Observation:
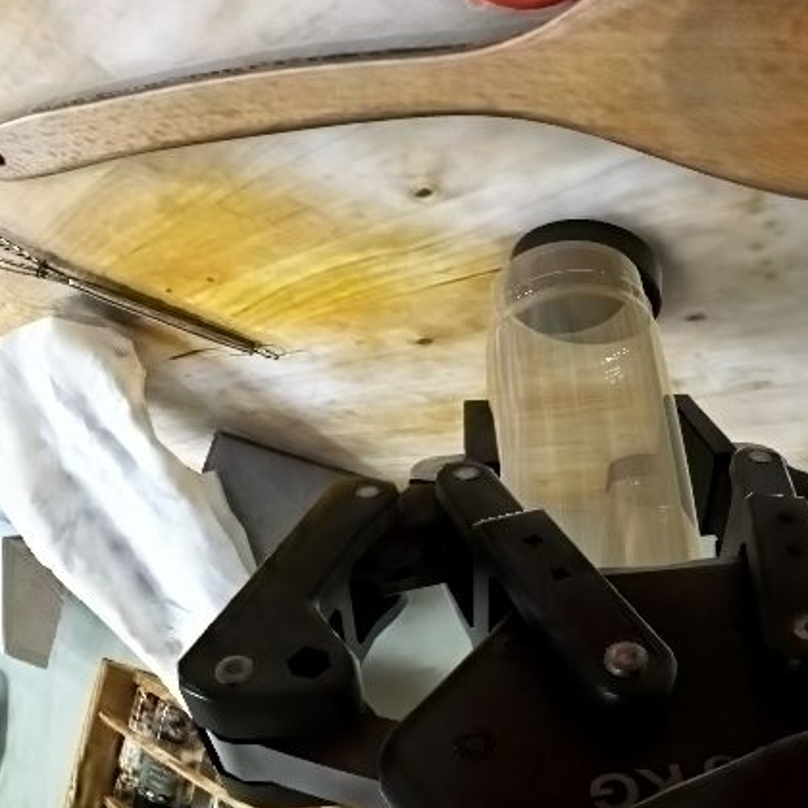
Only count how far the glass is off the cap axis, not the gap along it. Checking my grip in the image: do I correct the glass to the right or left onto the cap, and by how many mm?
Right, 5 mm
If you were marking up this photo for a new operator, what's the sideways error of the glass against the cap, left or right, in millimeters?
Left, 5 mm
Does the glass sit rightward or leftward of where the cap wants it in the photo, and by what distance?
Leftward, 5 mm
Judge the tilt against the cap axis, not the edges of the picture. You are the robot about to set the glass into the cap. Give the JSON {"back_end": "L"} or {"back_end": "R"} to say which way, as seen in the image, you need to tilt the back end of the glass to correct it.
{"back_end": "L"}
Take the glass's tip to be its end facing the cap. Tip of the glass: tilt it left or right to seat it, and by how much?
Right by 12°
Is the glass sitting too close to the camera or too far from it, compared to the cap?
Too close
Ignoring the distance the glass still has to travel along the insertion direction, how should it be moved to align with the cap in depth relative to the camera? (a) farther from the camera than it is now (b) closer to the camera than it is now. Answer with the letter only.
a
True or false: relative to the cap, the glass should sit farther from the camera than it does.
True
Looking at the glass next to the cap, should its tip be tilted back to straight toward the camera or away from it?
Its tip should be tilted back toward the camera.
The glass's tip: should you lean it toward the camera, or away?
toward
